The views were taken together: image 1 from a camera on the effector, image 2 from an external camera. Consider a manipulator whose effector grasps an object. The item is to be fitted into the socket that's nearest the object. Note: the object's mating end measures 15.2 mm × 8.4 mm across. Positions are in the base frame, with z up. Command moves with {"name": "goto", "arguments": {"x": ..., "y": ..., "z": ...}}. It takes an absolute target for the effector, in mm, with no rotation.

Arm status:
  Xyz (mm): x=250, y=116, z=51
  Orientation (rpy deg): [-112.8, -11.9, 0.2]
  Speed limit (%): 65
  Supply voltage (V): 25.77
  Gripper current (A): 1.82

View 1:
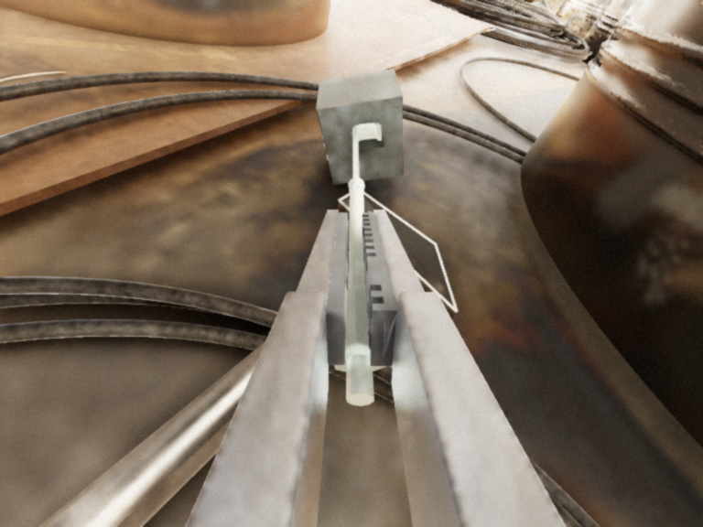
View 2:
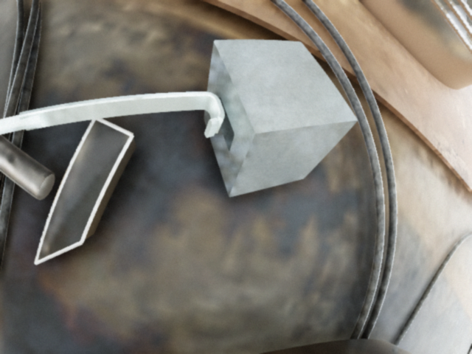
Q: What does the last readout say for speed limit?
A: 65%

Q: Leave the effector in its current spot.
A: {"name": "goto", "arguments": {"x": 250, "y": 116, "z": 51}}
